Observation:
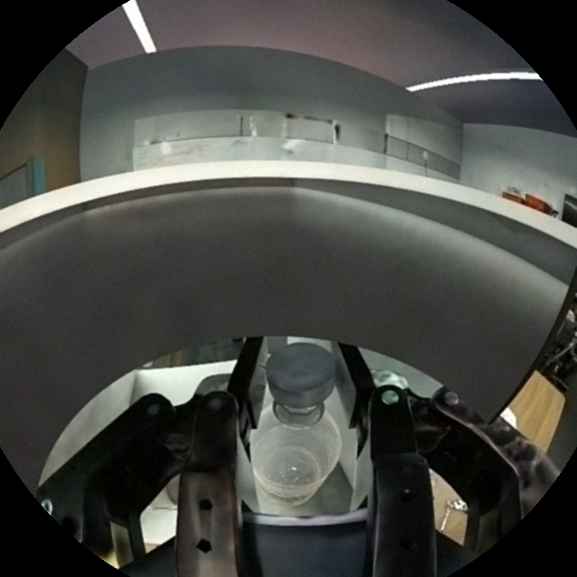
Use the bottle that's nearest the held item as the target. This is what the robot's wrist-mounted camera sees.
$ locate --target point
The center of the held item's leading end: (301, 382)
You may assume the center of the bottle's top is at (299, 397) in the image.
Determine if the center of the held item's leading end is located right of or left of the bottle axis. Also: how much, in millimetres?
left, 0.1 mm
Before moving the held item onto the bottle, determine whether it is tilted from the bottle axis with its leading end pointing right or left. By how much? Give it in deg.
right, 6°
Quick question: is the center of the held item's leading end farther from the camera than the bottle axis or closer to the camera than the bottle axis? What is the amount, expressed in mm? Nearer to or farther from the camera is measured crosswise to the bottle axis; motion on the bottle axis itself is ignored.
closer, 5.3 mm
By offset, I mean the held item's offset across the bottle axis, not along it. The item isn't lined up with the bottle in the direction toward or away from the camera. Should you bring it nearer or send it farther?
Farther
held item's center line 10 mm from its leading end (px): (300, 365)
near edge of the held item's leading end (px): (298, 409)
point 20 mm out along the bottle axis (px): (302, 372)
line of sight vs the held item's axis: 40°
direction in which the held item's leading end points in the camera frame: [0.08, 0.90, 0.44]
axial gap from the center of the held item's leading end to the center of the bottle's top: 19.6 mm
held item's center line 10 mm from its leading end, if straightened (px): (303, 366)
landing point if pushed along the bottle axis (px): (298, 406)
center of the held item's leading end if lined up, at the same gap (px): (302, 372)
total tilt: 6°
